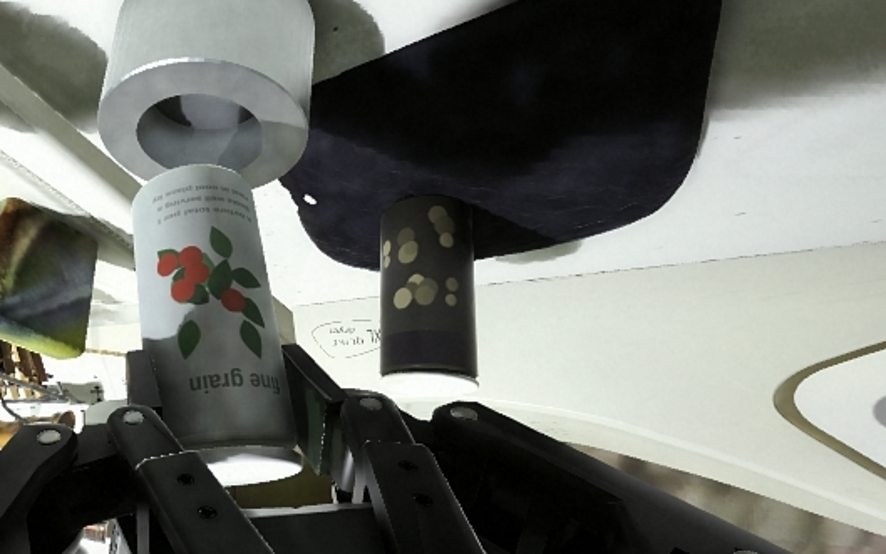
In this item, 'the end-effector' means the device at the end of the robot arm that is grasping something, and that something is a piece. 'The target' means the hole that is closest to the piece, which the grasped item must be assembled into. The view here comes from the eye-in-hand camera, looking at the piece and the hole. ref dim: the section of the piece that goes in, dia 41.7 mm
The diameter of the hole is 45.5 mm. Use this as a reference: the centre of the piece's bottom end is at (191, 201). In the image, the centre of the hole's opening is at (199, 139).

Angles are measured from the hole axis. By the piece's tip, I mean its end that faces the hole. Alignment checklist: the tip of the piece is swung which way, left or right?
left
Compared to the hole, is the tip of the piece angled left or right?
Left.
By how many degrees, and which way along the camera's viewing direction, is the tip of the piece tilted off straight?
5° away from the camera
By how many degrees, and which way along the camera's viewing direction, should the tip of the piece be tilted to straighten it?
5° toward the camera
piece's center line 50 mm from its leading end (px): (206, 335)
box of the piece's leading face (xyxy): [132, 162, 250, 233]
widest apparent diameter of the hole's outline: 128 px
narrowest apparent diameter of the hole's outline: 82 px
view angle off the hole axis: 53°
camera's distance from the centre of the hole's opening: 21.2 cm
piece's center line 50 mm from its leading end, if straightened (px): (172, 339)
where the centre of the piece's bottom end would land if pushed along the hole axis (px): (199, 140)
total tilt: 13°
